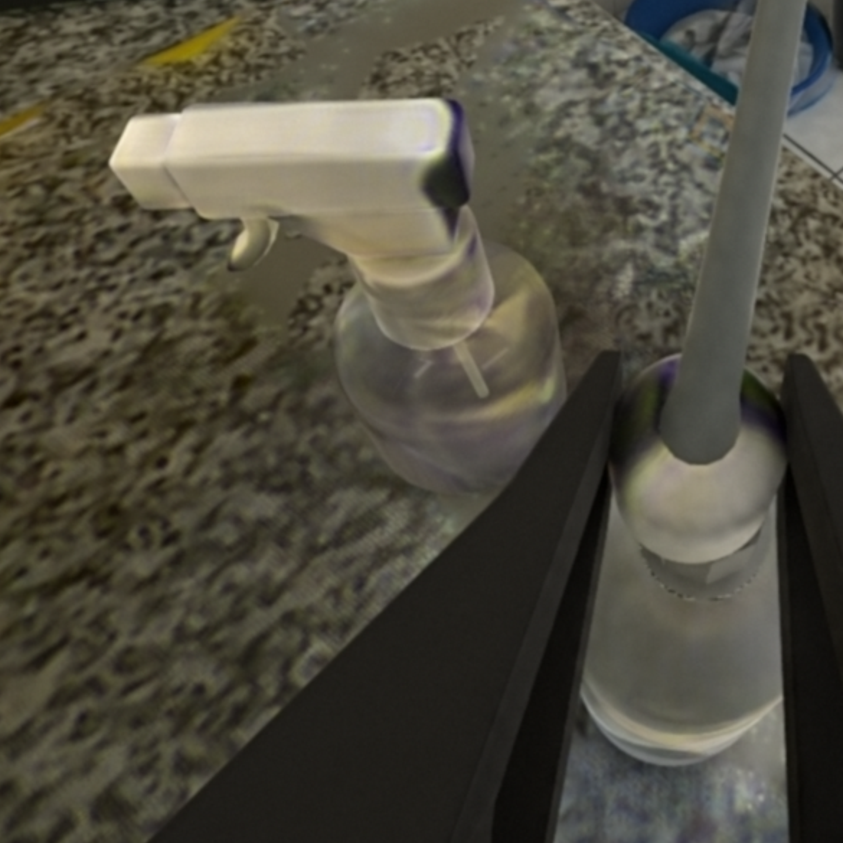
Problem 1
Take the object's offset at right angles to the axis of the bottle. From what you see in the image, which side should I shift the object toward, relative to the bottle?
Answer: The right
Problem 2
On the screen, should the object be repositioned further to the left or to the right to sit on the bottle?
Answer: It should be repositioned further to the right.
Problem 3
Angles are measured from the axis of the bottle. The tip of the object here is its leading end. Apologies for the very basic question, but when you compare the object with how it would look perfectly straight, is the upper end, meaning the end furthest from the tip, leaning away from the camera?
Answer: No
